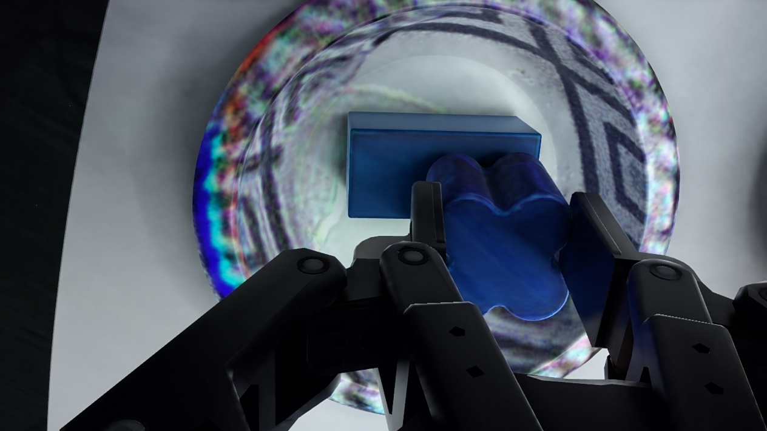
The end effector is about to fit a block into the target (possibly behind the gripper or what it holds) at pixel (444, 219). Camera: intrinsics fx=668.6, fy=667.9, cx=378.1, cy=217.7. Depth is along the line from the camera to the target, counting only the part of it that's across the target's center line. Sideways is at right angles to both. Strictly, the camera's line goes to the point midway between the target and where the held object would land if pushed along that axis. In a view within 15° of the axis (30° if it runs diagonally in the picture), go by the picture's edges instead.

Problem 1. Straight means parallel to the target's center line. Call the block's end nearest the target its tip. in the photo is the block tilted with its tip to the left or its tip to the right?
right

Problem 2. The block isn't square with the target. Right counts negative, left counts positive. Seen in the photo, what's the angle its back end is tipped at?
6°

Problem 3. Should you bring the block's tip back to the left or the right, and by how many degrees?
The left, 6°

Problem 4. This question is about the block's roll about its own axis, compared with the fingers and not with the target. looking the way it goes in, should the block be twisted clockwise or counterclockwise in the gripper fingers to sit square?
clockwise

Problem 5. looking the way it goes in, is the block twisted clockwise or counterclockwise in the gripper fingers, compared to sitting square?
counterclockwise

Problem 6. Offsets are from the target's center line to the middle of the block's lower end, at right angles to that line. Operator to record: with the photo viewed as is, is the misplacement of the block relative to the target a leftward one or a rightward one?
Rightward

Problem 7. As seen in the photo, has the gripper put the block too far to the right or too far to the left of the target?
It has put it too far to the right.
